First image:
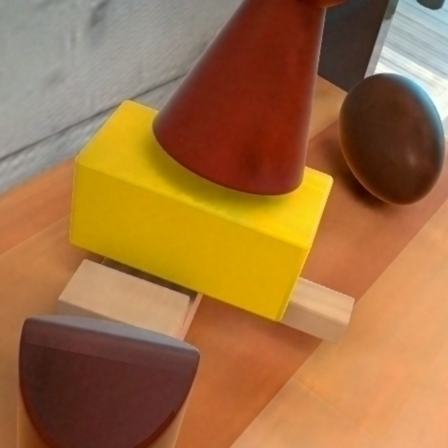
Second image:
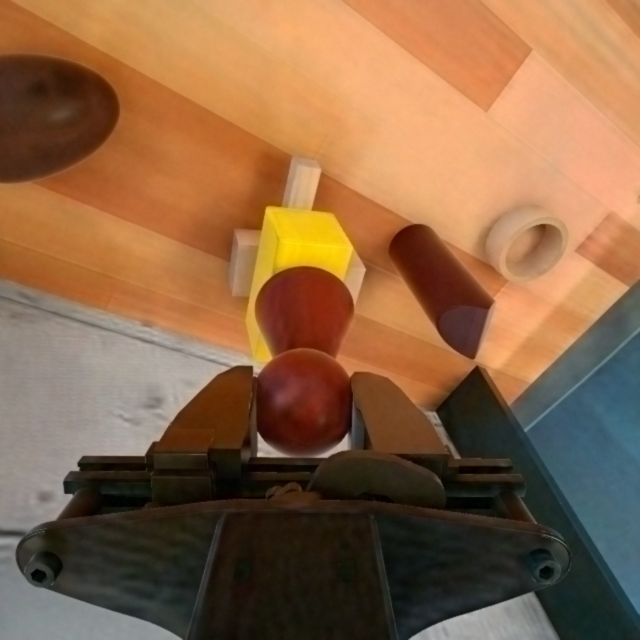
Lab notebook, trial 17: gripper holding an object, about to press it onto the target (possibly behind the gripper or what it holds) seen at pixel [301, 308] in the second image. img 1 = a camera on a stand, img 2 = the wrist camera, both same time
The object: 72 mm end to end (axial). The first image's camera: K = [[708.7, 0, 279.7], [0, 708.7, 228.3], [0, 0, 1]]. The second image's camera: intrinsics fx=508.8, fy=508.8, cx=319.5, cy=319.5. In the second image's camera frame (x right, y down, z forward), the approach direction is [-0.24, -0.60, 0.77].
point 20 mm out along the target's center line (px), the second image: (312, 339)
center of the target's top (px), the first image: (212, 166)
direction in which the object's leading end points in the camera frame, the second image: [-0.02, -0.51, 0.86]
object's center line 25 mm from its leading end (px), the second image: (304, 345)
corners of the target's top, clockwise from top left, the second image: (278, 239), (355, 246), (319, 364), (253, 363)
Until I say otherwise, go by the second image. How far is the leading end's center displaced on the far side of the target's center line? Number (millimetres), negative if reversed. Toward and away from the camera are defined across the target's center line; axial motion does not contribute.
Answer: -2.7
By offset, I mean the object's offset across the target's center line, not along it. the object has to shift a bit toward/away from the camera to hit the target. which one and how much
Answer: away, 2.7 mm
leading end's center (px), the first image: (228, 152)
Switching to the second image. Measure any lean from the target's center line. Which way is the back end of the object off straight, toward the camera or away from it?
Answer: Toward the camera, by 11°.
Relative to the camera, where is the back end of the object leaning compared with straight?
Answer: Toward the camera
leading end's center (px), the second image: (304, 310)
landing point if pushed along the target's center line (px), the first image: (223, 169)
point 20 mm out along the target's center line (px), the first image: (228, 100)
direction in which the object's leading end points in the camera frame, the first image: [-0.38, 0.80, 0.46]
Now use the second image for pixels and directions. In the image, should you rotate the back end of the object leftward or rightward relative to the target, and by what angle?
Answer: Rightward, 10°
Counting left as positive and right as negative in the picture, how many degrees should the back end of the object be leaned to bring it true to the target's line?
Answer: -10°
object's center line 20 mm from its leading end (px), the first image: (257, 78)
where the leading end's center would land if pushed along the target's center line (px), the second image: (301, 302)
